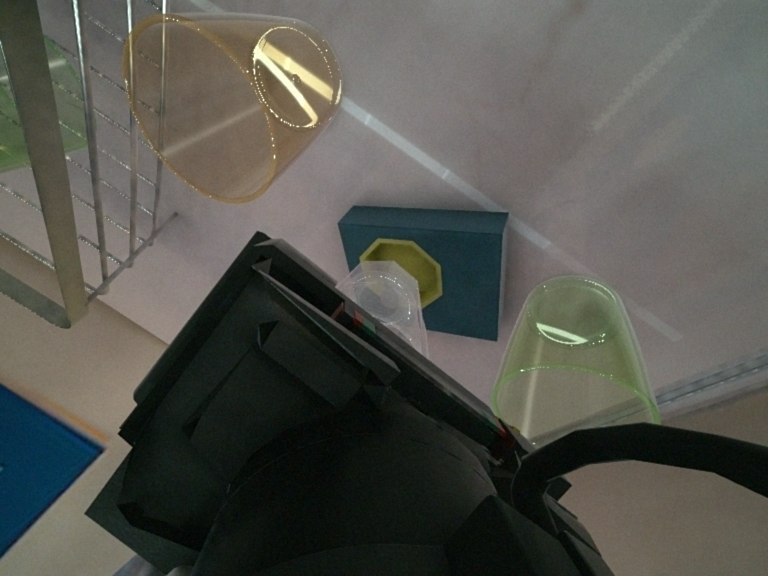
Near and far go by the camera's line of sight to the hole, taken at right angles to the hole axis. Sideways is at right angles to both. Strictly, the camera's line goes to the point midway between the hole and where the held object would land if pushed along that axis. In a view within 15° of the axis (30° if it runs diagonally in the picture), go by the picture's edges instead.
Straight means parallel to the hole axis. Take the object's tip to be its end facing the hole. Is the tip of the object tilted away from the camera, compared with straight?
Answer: Yes
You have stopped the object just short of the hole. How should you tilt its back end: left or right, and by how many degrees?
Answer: Left, 5.6°
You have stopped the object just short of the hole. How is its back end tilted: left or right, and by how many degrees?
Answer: Right, 5.6°
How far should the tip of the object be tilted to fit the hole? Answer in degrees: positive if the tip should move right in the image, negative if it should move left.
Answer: +5.6°
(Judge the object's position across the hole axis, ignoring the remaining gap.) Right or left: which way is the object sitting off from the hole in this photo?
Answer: left
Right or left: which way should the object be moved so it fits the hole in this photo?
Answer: right
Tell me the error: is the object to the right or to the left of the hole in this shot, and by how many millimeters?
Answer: To the left, 4.2 millimeters
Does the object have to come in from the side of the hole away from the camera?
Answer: No
